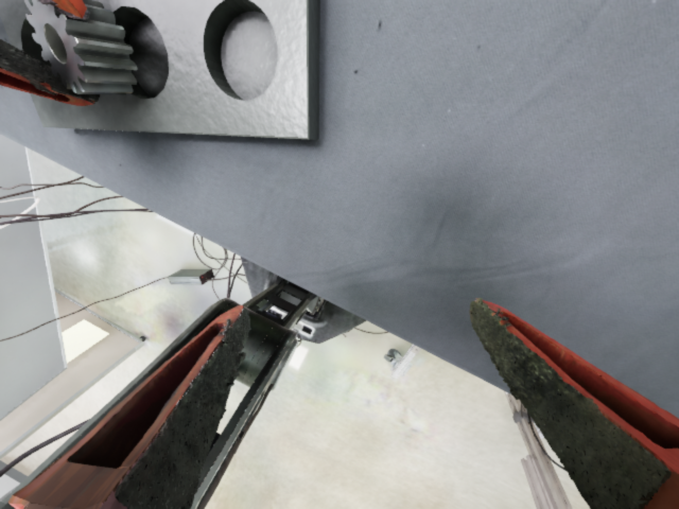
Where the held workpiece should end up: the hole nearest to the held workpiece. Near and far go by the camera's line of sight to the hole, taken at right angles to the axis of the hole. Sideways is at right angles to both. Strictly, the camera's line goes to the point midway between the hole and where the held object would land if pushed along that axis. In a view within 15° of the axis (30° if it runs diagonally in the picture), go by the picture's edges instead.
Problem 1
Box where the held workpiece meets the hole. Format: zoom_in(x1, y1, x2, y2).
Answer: zoom_in(0, 0, 190, 190)
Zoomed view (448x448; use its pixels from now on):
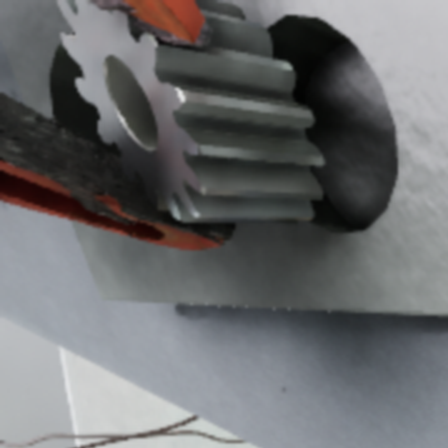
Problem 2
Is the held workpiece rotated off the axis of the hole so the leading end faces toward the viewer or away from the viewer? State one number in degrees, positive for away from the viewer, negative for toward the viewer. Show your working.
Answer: If it were straight, the held workpiece would be seen about 51° from end-on
It's seen about 62° from end-on
Its back end leans 62 - 51 = 11° away from the viewer, so its leading end points toward the viewer
=> -11
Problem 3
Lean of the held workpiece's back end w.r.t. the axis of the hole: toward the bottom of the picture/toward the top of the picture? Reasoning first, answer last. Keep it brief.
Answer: Leading end at (263, 122)
20 mm back along its center line: (161, 108)
If it were straight, that would be at (168, 92)
The difference has a component of 19.9 px toward the bottom of the picture
At about 5.67 px/mm, that's 19.9 / 5.67 = 3.5 mm
Its back end leans asin(3.5 / 20) = 10° that way, so its leading end points toward the top of the picture
=> down
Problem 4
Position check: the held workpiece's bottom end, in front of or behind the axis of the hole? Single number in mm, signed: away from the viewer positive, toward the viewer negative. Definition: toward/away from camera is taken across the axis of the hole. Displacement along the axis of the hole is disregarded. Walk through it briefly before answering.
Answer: Leading end at (263, 122), hole at (321, 130)
Gap along the axis ≈ 7.2 mm
Pushed straight in, it lands at (293, 131)
Its miss has a component of 30.7 px away from the viewer
Scale that way ≈ 3.5 px/mm
Offset = 30.7 / 3.5 = 8.8 mm
=> 8.8
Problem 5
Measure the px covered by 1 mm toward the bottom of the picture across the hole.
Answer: 4.7
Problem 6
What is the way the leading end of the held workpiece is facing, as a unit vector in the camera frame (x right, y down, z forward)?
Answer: [0.45, -0.46, 0.77]
